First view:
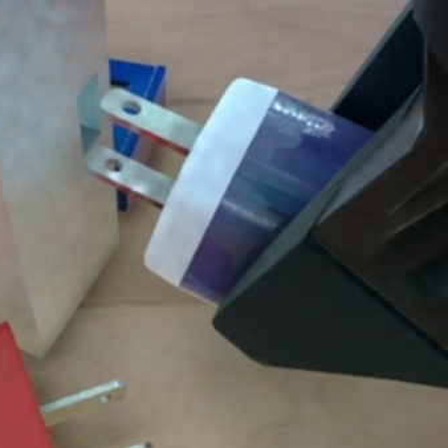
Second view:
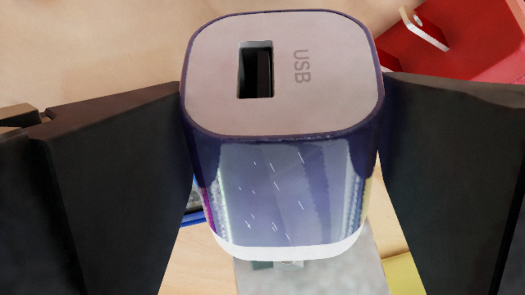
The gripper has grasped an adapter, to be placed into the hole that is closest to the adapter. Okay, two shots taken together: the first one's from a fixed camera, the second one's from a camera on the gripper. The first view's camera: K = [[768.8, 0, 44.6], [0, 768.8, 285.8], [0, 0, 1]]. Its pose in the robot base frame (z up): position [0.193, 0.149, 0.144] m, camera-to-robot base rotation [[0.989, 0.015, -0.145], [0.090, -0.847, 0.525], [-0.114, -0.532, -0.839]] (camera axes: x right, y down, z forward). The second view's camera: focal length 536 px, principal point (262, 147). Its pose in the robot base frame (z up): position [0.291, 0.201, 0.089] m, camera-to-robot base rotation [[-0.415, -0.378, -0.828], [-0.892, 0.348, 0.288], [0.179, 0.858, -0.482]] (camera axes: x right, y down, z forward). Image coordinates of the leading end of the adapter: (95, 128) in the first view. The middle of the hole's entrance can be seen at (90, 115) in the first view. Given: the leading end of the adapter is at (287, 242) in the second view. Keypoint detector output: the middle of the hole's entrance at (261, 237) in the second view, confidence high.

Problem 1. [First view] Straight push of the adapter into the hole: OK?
Not yet. Swing the adapter's tail end 5° up in the image and 11° toward the camera, pivoting on its leading end. Twist it 10° counterclockwise, as seen from its tail end. Move the adapter 1.8 mm up in the image and 6.1 mm away from the camera. Then guide it straight in.

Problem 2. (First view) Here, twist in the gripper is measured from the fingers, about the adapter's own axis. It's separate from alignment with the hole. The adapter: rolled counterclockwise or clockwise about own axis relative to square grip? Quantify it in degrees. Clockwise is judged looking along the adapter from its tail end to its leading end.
0°
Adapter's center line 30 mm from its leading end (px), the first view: (265, 209)
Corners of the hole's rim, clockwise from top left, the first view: (97, 69), (102, 131), (83, 157), (76, 96)
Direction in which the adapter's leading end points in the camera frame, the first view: [-0.88, -0.45, 0.16]
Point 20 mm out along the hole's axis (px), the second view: (263, 202)
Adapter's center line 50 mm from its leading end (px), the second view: (279, 71)
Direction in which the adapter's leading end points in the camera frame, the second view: [0.06, 0.65, 0.76]
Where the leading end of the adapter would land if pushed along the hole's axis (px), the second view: (286, 248)
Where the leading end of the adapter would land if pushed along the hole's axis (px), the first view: (73, 120)

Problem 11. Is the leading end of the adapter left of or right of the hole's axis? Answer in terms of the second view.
Right

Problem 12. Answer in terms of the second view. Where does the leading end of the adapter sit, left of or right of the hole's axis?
Right
